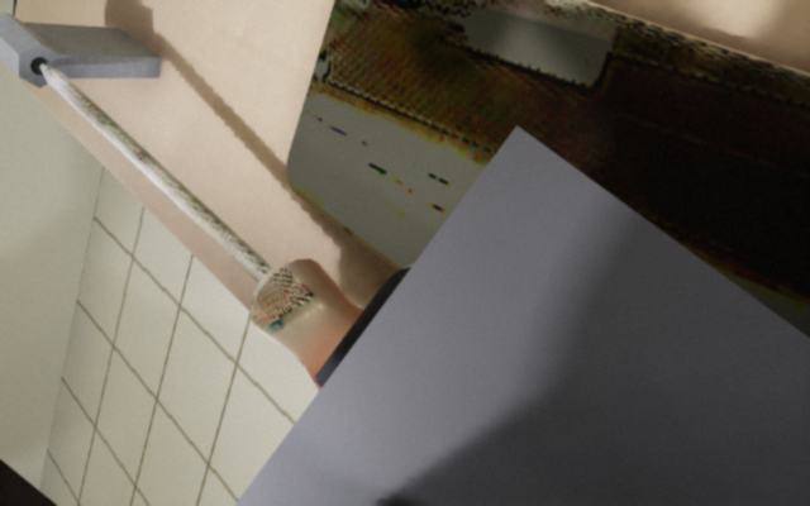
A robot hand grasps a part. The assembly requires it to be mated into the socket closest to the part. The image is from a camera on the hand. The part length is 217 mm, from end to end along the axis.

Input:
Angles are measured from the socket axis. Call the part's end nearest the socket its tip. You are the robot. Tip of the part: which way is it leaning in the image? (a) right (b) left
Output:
b

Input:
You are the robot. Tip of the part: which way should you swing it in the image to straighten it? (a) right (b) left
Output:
a

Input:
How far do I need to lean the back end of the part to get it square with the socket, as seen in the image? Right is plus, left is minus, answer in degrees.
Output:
-5°

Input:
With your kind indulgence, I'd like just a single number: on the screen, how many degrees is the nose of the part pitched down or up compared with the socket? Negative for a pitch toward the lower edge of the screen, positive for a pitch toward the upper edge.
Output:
+8°

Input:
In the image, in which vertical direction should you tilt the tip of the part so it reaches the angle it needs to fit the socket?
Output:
Down
